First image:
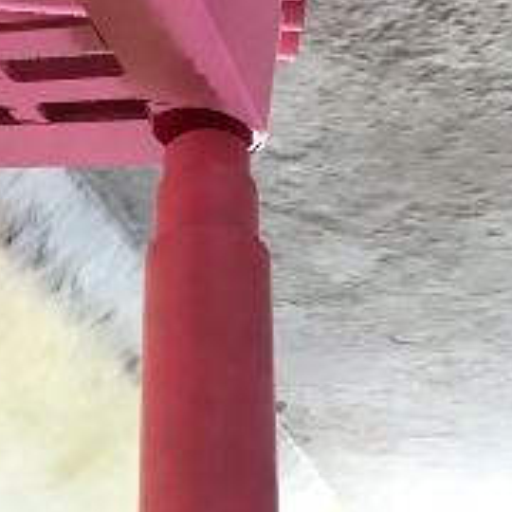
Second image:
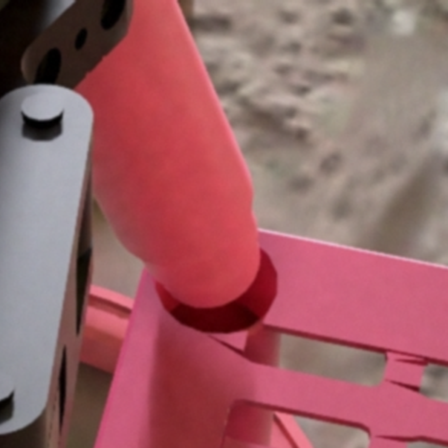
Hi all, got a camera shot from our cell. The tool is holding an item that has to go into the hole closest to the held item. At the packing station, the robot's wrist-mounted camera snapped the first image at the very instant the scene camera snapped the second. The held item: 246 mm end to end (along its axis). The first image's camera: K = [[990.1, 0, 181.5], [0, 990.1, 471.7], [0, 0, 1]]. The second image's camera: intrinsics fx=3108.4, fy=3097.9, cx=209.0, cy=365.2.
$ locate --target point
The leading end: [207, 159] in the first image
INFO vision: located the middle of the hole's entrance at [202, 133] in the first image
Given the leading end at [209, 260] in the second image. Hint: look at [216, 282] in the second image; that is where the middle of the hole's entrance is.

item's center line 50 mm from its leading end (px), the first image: [208, 378]
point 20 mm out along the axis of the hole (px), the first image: [188, 225]
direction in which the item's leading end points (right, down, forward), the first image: [0.01, -0.93, 0.37]
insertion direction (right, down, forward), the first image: [0.14, -0.98, 0.15]
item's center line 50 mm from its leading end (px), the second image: [147, 130]
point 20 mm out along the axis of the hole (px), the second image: [221, 219]
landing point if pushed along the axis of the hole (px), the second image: [208, 277]
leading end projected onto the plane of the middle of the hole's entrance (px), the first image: [210, 134]

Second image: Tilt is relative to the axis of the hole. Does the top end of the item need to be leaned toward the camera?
No

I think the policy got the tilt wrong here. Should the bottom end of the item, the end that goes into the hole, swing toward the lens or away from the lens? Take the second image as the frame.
toward

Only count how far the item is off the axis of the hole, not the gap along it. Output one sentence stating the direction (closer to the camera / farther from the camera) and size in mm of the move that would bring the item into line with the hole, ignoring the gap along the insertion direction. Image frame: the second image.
Move it 1 mm closer to the camera.

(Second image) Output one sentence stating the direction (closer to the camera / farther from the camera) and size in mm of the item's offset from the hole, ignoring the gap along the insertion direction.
The item is 1 mm farther from the camera.

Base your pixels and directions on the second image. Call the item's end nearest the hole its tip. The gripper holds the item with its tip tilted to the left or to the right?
The tip is tilted to the right.

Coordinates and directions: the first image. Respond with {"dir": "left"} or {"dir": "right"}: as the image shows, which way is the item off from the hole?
{"dir": "right"}

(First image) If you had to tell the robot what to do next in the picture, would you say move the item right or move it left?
I'd say move it left.

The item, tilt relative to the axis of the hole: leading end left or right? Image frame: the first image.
left

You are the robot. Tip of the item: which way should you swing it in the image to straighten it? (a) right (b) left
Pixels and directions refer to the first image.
a
